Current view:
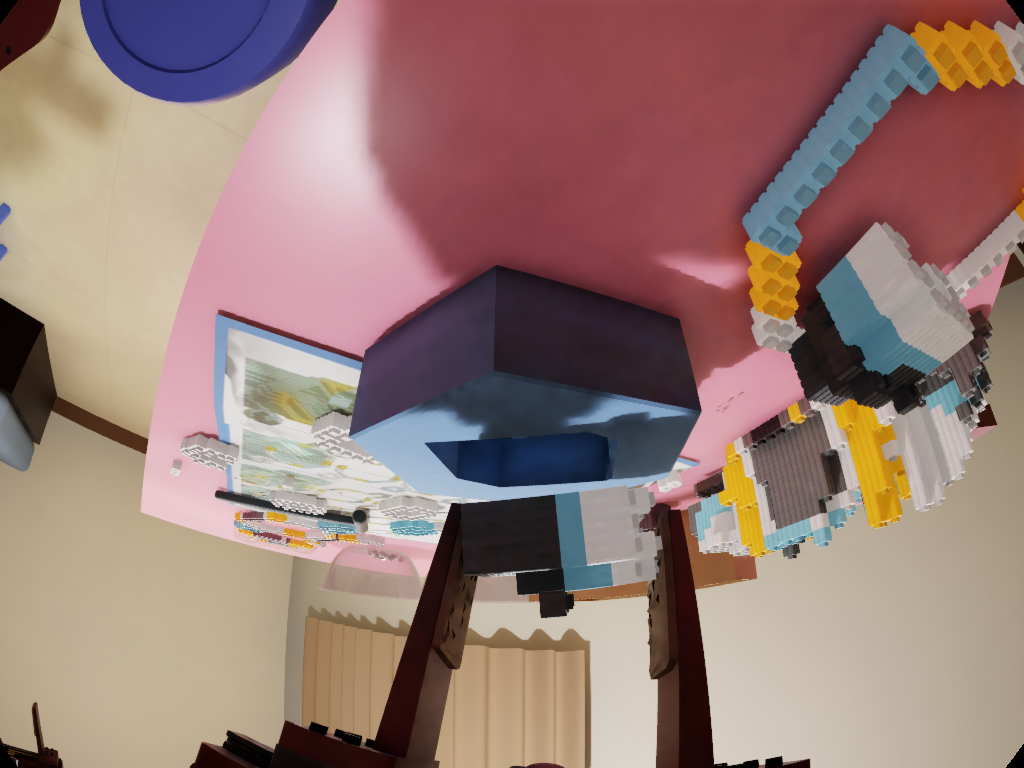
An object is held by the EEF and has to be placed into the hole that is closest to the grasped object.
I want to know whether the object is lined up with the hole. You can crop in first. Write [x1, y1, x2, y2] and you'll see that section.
[380, 288, 860, 768]
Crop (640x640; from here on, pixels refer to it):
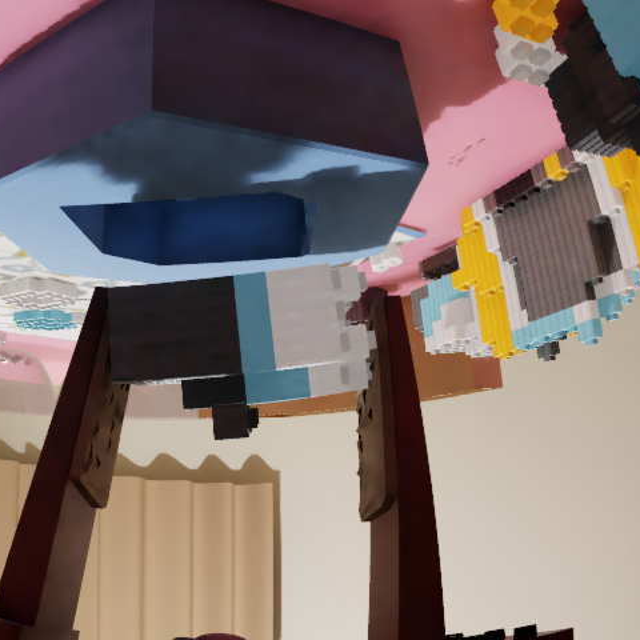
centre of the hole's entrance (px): x=199, y=236
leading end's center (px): x=243, y=292
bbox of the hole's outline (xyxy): [59, 193, 315, 265]
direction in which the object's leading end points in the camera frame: [-0.07, -0.89, 0.45]
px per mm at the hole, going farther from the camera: 1.6
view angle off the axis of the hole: 71°
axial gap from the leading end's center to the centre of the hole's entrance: 12.1 mm
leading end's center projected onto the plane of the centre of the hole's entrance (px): x=241, y=237
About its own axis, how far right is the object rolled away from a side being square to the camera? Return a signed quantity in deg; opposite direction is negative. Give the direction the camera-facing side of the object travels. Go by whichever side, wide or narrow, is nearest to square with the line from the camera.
-2
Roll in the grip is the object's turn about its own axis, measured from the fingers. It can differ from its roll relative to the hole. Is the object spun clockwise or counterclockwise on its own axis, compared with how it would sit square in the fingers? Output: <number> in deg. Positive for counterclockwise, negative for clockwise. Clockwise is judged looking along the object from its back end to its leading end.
1
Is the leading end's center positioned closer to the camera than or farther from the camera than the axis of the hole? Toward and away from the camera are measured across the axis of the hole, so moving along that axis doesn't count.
farther
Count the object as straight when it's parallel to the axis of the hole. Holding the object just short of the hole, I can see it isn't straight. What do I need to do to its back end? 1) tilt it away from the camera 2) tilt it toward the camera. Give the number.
2
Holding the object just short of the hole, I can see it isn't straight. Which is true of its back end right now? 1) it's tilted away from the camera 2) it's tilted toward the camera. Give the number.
1
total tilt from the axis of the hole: 5°
